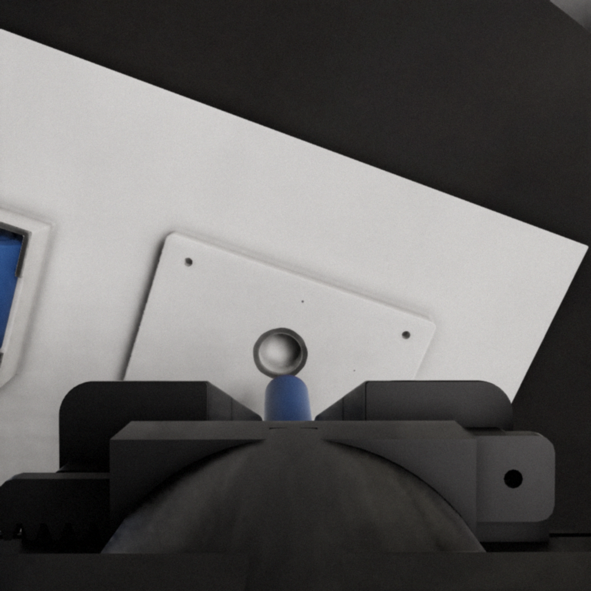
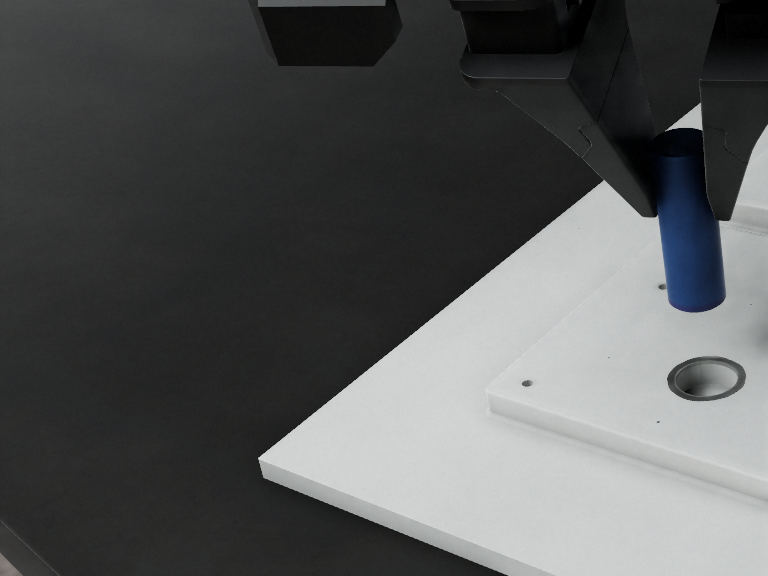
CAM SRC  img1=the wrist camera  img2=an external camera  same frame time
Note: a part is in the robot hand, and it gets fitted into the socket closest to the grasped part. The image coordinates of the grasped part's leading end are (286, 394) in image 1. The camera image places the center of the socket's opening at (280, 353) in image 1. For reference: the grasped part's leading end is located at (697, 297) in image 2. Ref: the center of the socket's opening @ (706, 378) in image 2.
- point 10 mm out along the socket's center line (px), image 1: (280, 363)
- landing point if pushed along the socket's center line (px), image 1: (286, 370)
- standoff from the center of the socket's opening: 22.1 mm
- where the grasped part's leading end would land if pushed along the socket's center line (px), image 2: (703, 363)
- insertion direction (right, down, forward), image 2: [0.17, 0.85, 0.50]
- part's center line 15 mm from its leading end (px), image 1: (287, 412)

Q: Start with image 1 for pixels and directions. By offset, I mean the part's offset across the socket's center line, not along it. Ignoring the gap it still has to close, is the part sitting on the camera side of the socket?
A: No

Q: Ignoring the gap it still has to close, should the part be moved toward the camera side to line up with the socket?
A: Yes

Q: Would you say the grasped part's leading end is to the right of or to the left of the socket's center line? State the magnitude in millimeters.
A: 2.2 mm right

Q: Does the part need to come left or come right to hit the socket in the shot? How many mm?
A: Left, 2.2 mm
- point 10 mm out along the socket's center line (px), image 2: (703, 348)
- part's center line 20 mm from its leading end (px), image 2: (691, 236)
